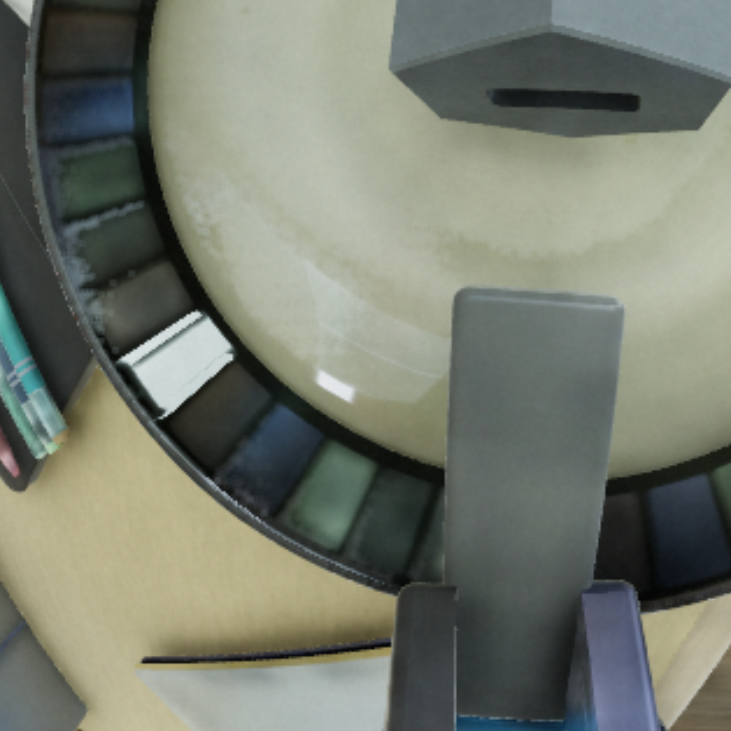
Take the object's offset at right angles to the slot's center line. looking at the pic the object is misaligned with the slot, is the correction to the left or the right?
to the right
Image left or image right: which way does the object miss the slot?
Image left
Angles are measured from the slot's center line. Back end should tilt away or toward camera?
toward
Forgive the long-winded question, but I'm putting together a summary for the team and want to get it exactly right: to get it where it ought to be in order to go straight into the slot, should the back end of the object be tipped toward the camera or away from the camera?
Toward
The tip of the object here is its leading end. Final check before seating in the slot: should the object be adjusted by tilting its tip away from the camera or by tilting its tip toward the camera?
It should be adjusted by tilting its tip 3° away from the camera.
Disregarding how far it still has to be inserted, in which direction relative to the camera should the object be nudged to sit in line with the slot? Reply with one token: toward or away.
away
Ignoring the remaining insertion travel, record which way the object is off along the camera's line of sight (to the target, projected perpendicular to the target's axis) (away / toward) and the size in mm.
Toward, 8 mm
